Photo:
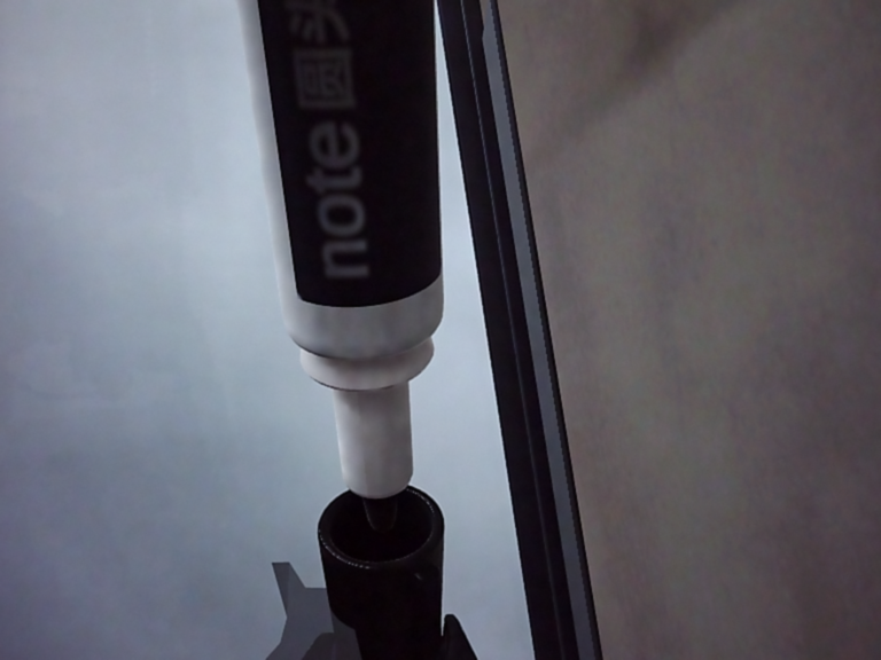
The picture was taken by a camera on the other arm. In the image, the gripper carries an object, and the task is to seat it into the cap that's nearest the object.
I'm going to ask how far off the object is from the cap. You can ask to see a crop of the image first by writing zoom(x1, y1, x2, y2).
zoom(130, 290, 500, 660)
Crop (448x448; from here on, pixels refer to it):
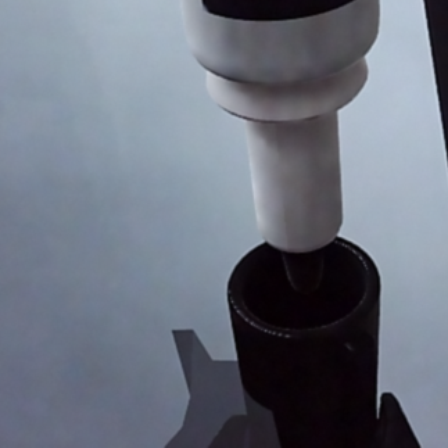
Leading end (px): (306, 289)
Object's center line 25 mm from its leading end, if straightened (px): (293, 51)
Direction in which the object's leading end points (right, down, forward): [0.03, 0.86, 0.51]
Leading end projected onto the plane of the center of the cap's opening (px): (307, 303)
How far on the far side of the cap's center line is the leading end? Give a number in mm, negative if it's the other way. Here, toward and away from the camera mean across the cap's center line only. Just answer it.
-2.9
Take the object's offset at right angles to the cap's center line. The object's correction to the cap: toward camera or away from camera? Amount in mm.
Away from camera, 2.9 mm.
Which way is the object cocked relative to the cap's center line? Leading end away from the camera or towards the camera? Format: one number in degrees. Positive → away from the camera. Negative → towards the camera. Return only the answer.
0
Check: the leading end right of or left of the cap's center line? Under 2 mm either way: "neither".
neither
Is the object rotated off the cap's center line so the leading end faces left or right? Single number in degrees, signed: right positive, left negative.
+1
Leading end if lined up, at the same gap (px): (303, 268)
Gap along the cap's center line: 1.6 mm
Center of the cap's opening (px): (303, 281)
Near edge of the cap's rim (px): (306, 327)
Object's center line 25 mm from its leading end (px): (285, 52)
